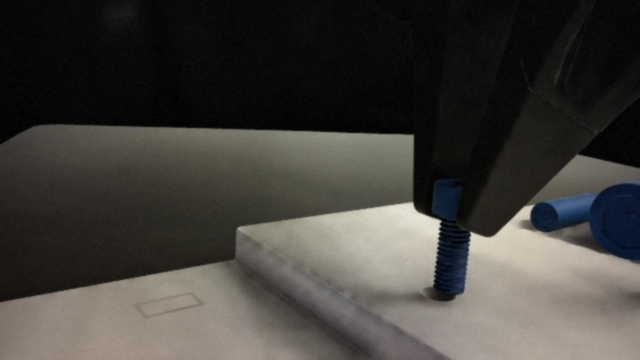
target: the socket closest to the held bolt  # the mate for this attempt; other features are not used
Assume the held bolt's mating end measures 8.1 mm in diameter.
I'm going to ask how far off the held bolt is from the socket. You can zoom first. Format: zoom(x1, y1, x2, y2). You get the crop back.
zoom(340, 160, 520, 340)
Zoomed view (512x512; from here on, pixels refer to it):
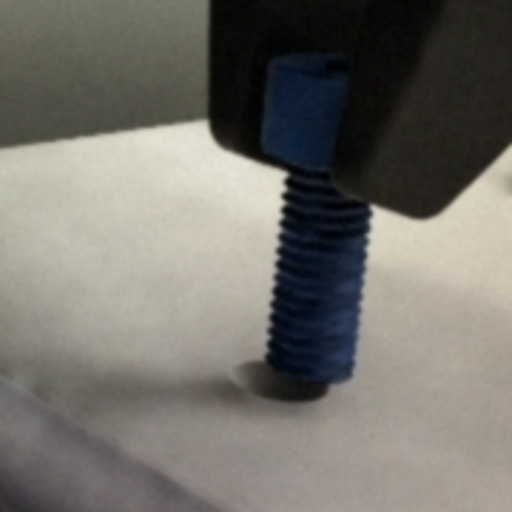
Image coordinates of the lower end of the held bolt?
x=308, y=367
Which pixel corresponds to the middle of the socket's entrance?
x=278, y=379
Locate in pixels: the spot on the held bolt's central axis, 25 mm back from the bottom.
x=337, y=105
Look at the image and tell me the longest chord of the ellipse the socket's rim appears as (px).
97 px
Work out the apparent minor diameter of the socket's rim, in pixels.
37 px
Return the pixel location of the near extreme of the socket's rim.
x=276, y=399
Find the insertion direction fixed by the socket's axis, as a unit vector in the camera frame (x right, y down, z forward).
[-0.07, 0.98, 0.21]
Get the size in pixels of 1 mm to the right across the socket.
10.8
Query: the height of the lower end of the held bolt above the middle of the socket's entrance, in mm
2.9 mm
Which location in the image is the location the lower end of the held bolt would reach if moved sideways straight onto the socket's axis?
x=282, y=351
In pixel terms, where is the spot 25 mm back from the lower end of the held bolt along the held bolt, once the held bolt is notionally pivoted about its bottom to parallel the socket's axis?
x=342, y=106
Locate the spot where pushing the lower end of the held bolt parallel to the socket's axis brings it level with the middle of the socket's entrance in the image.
x=305, y=396
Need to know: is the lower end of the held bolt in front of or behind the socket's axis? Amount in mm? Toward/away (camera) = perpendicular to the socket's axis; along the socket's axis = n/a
in front, 2.8 mm
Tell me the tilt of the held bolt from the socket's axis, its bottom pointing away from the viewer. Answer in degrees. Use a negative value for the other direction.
-1
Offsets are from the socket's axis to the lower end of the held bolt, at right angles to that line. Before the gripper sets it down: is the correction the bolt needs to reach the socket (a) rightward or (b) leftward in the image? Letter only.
b
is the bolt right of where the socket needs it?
yes
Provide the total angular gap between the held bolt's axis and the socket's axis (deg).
1°
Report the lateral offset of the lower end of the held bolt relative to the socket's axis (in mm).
3.8 mm
